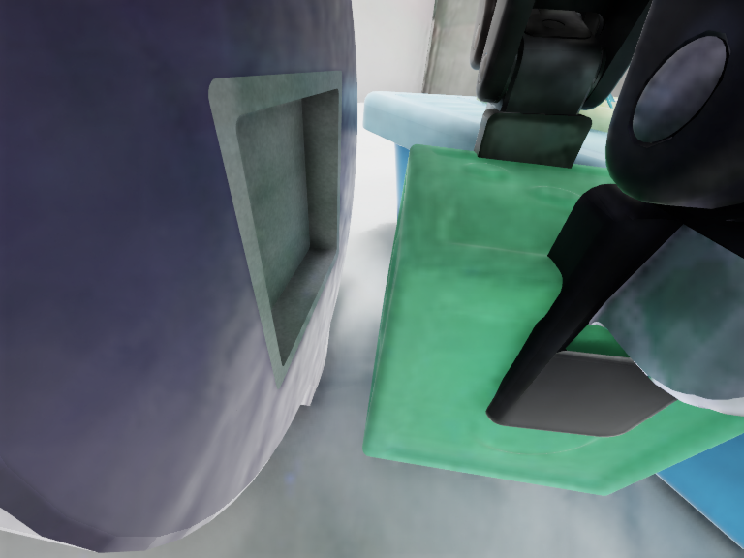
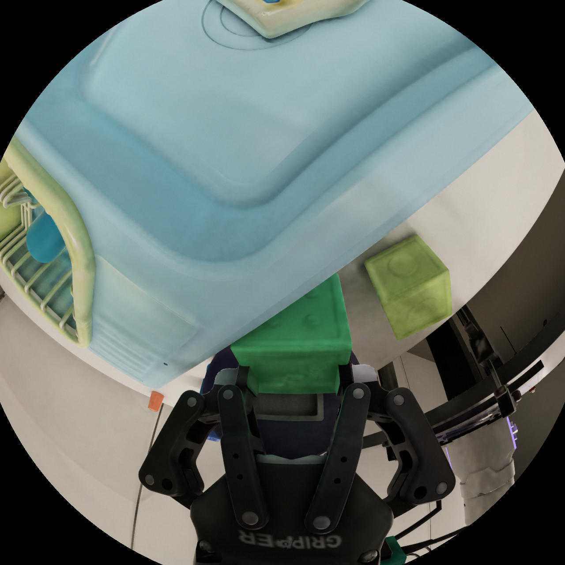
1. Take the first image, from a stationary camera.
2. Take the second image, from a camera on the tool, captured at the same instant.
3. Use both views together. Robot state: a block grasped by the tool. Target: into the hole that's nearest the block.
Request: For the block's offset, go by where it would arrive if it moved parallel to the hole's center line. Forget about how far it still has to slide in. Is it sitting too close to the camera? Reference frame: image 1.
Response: Yes
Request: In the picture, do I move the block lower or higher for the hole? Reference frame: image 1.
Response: Move it higher in the picture.
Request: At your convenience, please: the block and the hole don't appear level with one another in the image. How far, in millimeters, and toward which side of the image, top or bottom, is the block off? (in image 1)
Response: Toward the bottom, 14.3 mm
